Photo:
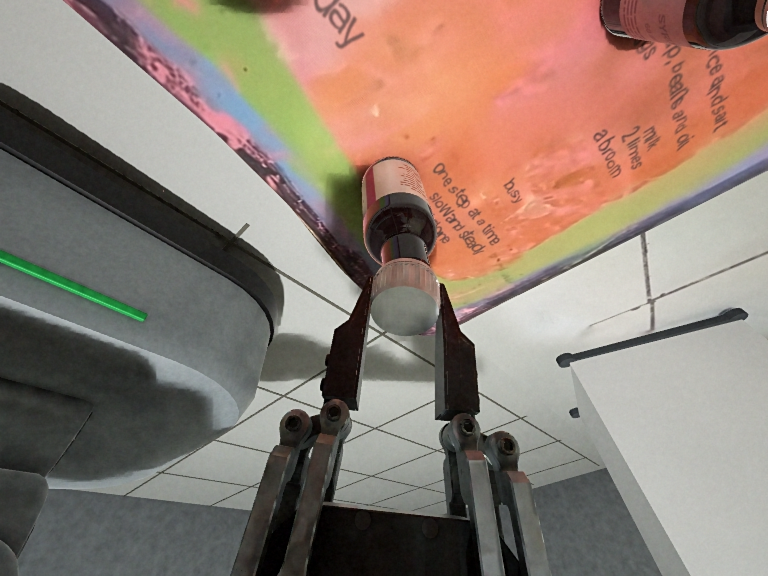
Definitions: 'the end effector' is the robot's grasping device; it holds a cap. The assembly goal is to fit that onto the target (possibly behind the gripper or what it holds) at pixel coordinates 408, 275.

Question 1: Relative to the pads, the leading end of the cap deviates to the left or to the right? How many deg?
1° right
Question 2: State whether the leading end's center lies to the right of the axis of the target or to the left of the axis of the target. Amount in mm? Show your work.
Leading end at (405, 284), target at (408, 275)
Gap along the axis ≈ 5.9 mm
Pushed straight on, it lands at (404, 276)
Its miss has a component of 3.8 px to the left
Scale that way ≈ 1.96 px/mm
Offset = 3.8 / 1.96 = 1.9 mm
=> 1.9 mm left
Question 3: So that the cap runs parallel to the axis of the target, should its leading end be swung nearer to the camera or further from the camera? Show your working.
If it were straight, the cap would be seen about 44° from end-on
It's seen about 38° from end-on
Its back end leans 44 - 38 = 6° nearer to the camera, so its leading end points further from the camera
=> Nearer
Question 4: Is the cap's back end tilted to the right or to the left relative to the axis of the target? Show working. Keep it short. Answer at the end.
Leading end at (405, 284)
20 mm back along its center line: (404, 311)
If it were straight, that would be at (410, 314)
The difference has a component of 5.9 px to the left
At about 2.23 px/mm, that's 5.9 / 2.23 = 2.6 mm
Its back end leans asin(2.6 / 20) = 7° that way, so its leading end points to the right
=> Left
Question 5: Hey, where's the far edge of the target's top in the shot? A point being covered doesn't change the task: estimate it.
(411, 292)
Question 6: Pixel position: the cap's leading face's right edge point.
(437, 280)
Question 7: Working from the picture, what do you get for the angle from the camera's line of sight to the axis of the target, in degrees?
42
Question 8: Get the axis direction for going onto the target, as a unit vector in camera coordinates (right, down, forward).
[-0.07, -0.69, 0.72]
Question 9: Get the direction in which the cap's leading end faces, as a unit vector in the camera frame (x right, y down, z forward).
[0.08, -0.63, 0.78]
